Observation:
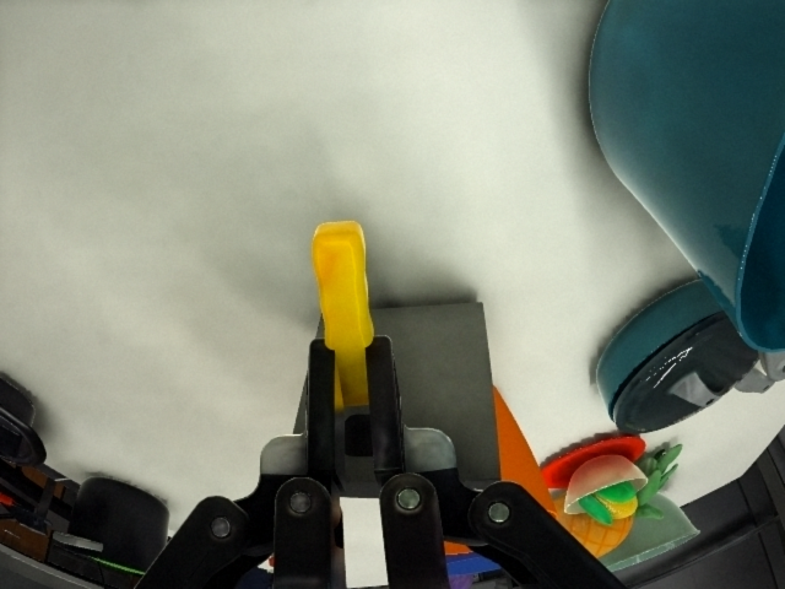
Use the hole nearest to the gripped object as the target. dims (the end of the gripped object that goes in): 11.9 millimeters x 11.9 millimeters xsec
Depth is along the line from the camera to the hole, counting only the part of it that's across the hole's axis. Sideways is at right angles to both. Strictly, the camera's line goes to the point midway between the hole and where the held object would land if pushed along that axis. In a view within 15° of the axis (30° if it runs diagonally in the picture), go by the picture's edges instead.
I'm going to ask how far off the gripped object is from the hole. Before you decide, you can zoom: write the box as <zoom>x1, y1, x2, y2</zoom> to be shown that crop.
<zoom>210, 240, 480, 510</zoom>
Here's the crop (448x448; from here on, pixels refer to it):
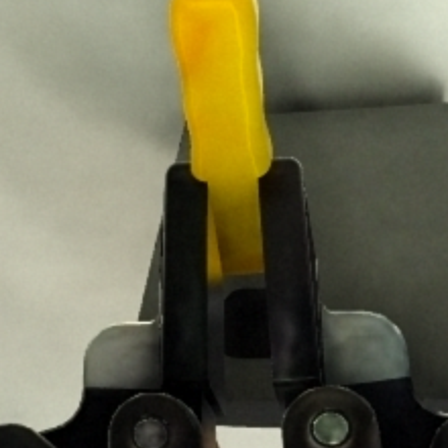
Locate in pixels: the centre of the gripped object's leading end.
(245, 257)
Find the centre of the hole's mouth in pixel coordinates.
(259, 322)
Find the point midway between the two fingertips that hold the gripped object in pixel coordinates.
(236, 189)
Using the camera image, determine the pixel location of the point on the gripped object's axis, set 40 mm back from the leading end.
(220, 61)
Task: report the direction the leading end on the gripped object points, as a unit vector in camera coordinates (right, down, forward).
[0.04, 0.87, 0.50]
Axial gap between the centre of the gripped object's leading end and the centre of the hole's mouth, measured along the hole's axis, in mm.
16.3 mm
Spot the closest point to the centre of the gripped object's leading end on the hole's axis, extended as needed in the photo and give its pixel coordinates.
(241, 280)
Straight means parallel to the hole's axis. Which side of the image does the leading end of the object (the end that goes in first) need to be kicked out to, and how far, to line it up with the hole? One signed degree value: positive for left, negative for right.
-10°
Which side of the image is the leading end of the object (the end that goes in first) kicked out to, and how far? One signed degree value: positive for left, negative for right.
10°
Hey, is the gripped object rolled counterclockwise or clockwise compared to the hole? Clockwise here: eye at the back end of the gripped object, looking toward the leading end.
counterclockwise
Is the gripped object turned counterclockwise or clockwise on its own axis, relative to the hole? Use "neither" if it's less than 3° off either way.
counterclockwise
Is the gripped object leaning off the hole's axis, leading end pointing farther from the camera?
no
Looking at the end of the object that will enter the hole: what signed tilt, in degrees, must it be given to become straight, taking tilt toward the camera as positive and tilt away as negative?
-10°
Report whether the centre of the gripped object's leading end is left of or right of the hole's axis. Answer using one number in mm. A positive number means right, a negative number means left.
2.3
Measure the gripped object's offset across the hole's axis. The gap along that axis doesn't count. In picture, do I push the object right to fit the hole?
No
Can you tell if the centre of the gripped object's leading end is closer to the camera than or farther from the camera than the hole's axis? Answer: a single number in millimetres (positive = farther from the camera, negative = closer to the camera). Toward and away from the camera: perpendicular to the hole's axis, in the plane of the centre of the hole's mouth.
4.3
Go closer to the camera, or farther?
Closer.
